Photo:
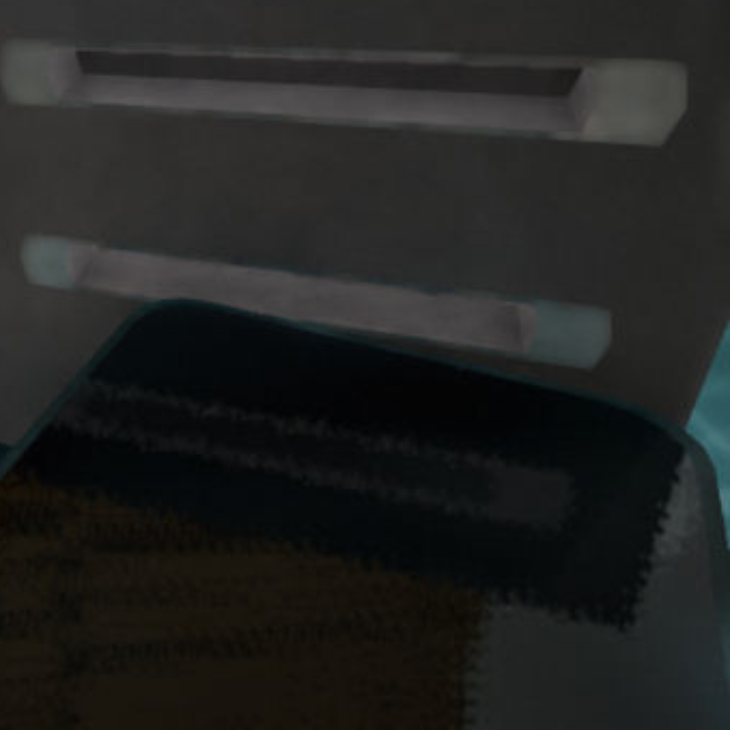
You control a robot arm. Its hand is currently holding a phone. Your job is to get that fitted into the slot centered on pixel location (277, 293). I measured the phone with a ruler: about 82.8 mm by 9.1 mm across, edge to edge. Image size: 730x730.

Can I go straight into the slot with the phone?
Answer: No. Tilt the phone's back end 9° to the right and 3° further from the camera, pivoting on its leading end. Move the phone 0.019 m to the left and 0.001 m further from the camera. Then slide it straight in.
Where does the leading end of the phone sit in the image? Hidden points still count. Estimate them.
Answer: [384, 362]
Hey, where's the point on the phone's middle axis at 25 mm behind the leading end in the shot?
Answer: [349, 460]
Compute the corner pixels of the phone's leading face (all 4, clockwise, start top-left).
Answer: [180, 290], [659, 403], [643, 452], [180, 331]
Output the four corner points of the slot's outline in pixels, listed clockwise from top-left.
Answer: [63, 242], [545, 306], [532, 354], [67, 284]
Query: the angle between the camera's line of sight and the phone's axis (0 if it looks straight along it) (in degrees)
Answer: 35
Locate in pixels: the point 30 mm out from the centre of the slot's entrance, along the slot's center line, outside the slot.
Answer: [250, 402]
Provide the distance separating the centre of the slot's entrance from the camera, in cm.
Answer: 15.6 cm
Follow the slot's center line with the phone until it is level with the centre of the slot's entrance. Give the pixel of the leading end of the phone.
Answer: [387, 309]
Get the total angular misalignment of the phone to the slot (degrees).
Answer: 10
